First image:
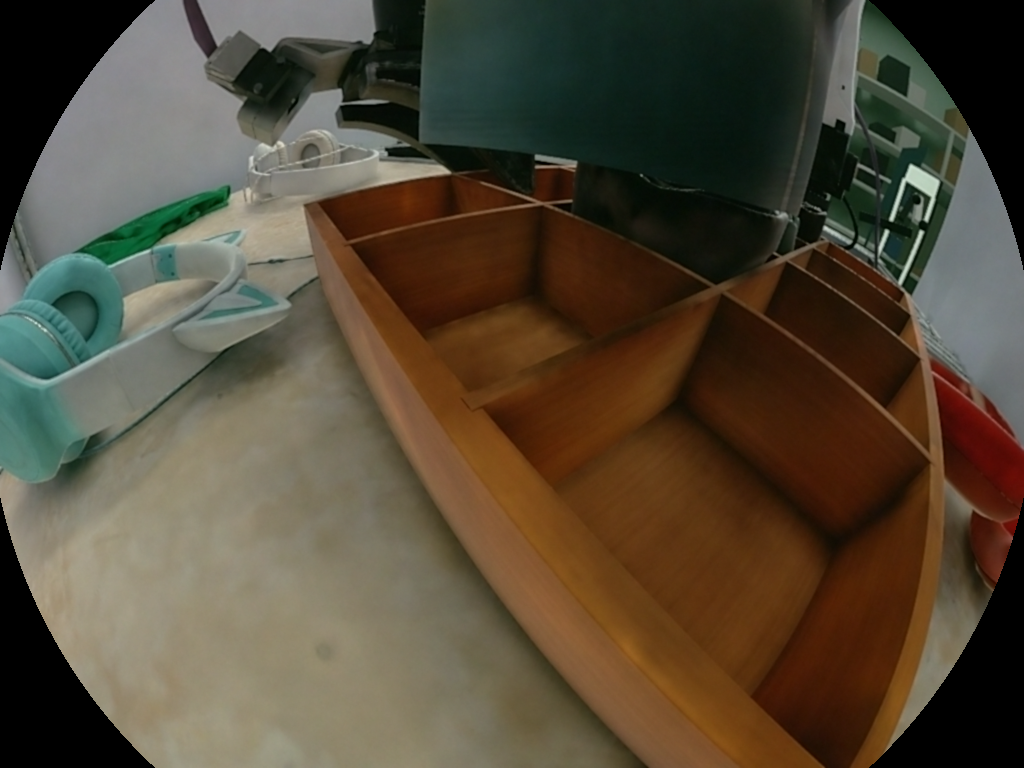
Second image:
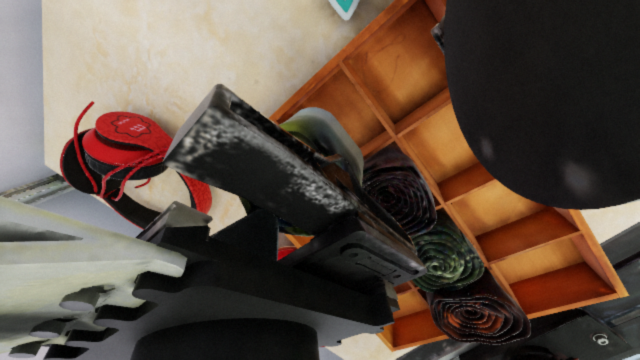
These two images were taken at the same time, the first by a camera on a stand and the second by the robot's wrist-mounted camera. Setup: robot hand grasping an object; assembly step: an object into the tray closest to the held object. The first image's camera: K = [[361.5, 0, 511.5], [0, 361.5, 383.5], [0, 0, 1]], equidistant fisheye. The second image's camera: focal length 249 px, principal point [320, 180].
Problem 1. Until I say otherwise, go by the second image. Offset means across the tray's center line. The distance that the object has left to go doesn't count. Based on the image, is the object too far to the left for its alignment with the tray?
Yes
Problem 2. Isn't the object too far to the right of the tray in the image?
No
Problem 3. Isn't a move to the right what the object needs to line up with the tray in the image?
Yes
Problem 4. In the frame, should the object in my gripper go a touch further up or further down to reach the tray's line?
up
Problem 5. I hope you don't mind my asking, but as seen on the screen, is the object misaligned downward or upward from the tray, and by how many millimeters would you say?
Downward, 20.5 mm
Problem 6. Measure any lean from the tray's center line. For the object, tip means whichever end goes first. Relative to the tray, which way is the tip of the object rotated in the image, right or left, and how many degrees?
Left, 3 degrees
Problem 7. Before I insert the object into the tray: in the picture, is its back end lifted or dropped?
Dropped
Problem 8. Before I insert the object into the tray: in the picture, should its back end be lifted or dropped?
Lifted
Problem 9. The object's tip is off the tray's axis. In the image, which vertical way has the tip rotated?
Up
